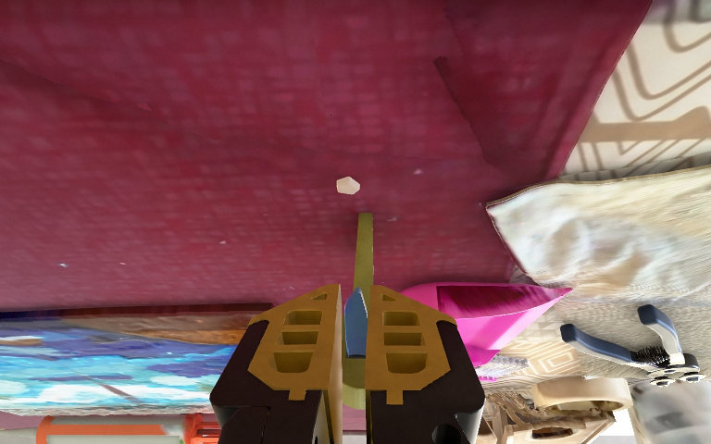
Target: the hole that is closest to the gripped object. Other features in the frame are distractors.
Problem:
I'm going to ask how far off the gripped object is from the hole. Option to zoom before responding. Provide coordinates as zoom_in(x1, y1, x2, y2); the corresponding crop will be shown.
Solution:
zoom_in(290, 280, 420, 410)
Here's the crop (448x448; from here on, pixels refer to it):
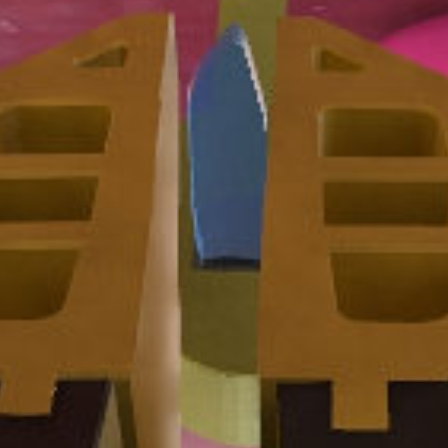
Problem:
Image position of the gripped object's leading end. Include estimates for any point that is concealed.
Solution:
(233, 250)
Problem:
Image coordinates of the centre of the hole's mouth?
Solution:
(251, 233)
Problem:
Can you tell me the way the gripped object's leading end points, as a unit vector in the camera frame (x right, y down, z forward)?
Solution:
[0.03, 0.83, 0.55]
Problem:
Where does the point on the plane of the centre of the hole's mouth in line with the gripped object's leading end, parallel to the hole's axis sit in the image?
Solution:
(233, 291)
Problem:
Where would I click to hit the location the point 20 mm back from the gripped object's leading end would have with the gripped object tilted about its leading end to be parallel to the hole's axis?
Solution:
(234, 193)
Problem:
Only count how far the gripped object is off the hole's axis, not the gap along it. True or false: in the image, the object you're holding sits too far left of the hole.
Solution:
True
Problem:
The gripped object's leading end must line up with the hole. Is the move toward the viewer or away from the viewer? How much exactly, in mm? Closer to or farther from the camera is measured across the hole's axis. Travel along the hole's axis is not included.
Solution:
7 mm away
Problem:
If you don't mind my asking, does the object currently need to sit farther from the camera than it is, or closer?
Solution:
farther
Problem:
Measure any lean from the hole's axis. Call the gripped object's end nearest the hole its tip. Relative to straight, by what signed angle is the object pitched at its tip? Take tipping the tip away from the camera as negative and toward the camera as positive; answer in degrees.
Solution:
+25°
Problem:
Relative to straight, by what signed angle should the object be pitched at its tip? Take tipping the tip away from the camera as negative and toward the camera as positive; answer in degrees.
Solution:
-25°
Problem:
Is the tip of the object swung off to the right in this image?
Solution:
Yes.
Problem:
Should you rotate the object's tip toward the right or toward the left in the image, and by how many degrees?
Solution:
Toward the left, 2°
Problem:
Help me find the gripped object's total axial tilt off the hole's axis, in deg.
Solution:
25
